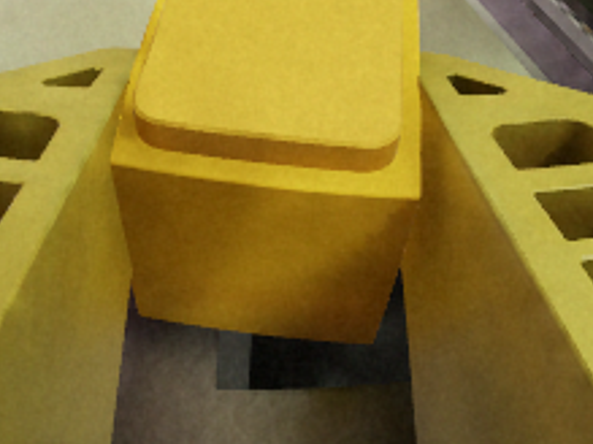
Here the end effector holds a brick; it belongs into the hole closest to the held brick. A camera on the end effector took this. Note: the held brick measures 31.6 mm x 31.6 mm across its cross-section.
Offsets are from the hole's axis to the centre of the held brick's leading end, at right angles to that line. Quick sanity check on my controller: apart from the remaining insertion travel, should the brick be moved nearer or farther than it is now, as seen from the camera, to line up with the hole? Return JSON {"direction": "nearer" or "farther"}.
{"direction": "nearer"}
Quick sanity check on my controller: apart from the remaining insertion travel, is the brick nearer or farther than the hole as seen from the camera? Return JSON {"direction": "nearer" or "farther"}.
{"direction": "farther"}
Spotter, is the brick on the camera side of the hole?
No
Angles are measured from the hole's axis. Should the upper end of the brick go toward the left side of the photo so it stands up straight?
Yes
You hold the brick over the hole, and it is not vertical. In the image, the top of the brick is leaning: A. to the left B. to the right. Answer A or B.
B
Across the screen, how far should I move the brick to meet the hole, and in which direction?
7.5 mm to the right
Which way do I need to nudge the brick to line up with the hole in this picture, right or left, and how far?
Right, 7.5 mm
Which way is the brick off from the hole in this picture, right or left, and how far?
Left, 7.5 mm
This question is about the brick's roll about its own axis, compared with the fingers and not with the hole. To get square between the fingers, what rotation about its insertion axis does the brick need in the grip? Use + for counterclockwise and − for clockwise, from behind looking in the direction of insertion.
7°
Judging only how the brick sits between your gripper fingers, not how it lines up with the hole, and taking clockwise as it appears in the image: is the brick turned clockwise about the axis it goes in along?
Yes
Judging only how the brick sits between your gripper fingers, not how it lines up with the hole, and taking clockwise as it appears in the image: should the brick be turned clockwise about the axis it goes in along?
No
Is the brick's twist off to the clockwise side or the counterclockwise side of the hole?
clockwise
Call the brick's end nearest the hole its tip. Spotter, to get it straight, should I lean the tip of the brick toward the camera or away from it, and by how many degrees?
Toward the camera, 3°
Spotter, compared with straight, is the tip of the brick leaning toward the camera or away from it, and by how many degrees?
Away from the camera, 3°
